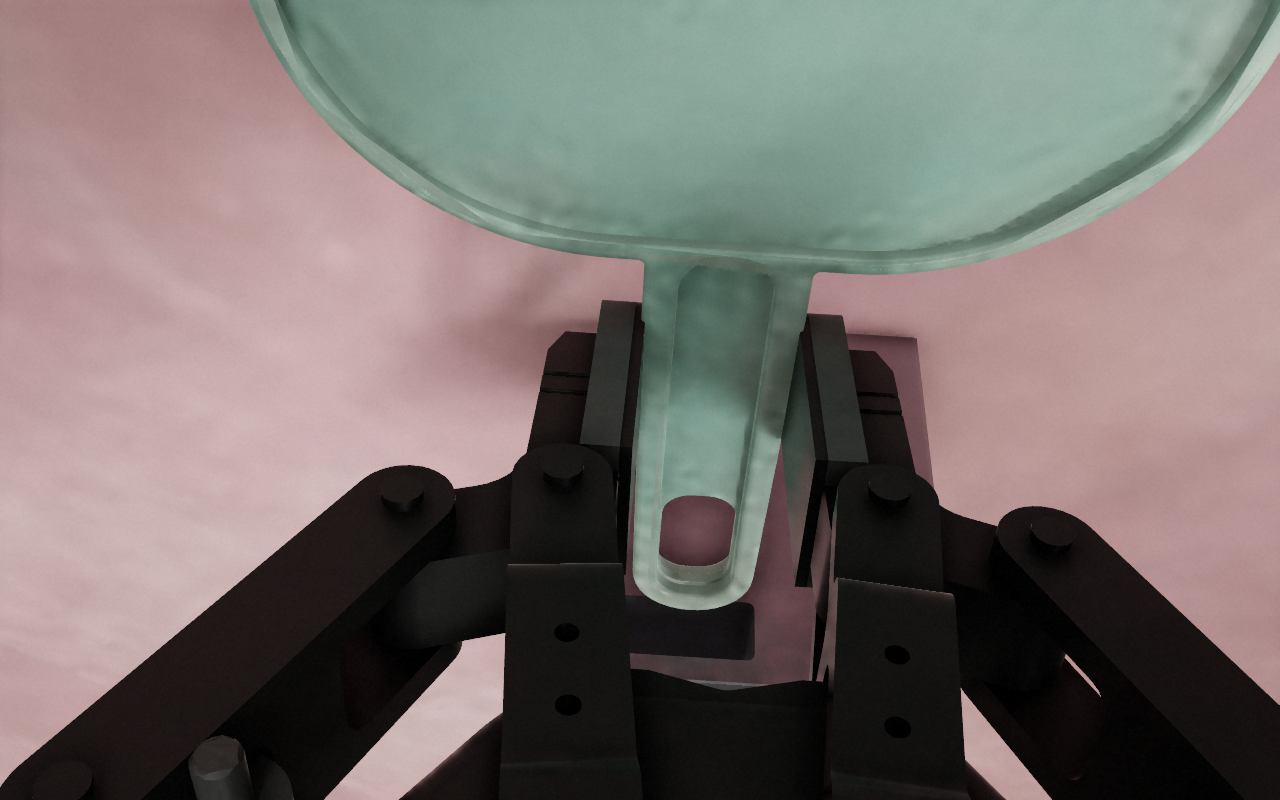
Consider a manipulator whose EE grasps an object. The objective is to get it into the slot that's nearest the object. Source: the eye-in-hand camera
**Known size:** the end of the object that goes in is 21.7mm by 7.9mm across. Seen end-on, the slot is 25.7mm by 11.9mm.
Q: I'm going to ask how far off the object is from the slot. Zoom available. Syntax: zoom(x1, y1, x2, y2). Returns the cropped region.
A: zoom(410, 220, 940, 750)
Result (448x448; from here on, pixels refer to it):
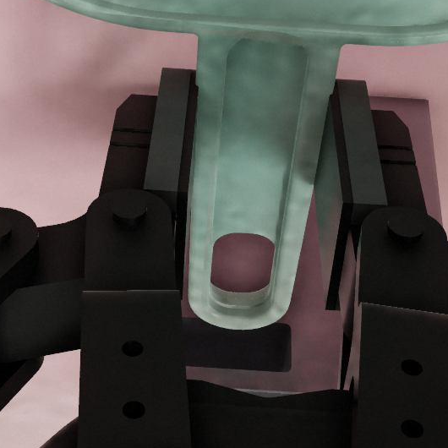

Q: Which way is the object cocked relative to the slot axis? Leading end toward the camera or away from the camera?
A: toward

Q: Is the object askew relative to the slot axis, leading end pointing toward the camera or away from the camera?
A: toward

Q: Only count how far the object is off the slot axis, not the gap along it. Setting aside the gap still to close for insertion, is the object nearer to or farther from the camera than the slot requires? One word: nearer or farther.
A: farther
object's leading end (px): (235, 317)
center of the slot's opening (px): (231, 344)
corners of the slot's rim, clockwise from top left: (174, 316), (291, 323), (291, 372), (170, 365)
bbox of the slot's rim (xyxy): [170, 316, 291, 372]
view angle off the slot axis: 29°
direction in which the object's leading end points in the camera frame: [-0.04, 0.72, 0.70]
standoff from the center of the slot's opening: 0.3 cm
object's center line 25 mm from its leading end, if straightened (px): (244, 252)
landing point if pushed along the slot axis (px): (234, 325)
